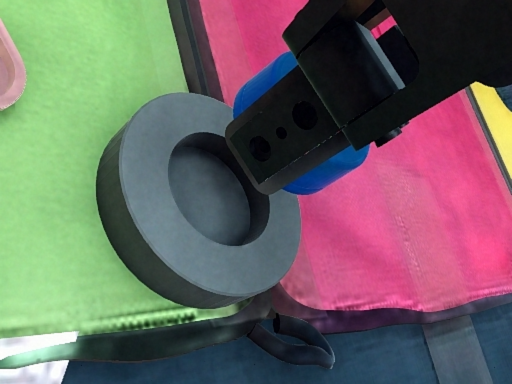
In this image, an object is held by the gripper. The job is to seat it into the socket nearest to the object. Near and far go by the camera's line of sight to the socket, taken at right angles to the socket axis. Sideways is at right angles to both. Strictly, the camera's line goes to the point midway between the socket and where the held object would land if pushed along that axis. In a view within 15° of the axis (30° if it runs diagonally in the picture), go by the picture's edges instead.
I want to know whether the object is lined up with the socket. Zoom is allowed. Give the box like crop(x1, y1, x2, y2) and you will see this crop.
crop(110, 50, 370, 310)
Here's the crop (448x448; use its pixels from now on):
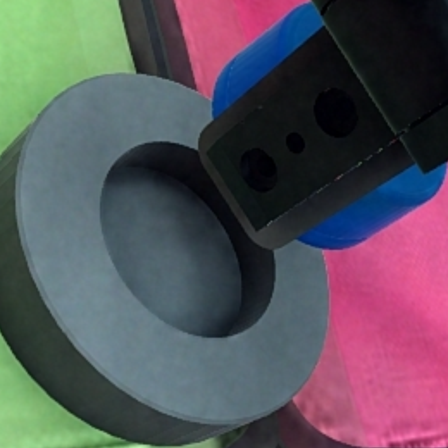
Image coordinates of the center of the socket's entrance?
(193, 236)
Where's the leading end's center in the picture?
(297, 151)
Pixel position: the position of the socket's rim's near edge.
(125, 284)
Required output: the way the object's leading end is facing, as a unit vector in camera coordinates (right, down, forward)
[-0.62, 0.40, 0.67]
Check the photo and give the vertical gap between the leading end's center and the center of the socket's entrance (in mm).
30.3 mm
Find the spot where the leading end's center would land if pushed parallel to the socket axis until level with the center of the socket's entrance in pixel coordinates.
(199, 220)
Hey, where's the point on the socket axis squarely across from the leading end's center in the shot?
(293, 167)
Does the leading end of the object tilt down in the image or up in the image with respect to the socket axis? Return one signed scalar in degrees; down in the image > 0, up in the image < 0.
0.3
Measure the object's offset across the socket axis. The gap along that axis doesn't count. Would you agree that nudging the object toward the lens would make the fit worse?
No
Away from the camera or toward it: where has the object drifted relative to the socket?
Away from it
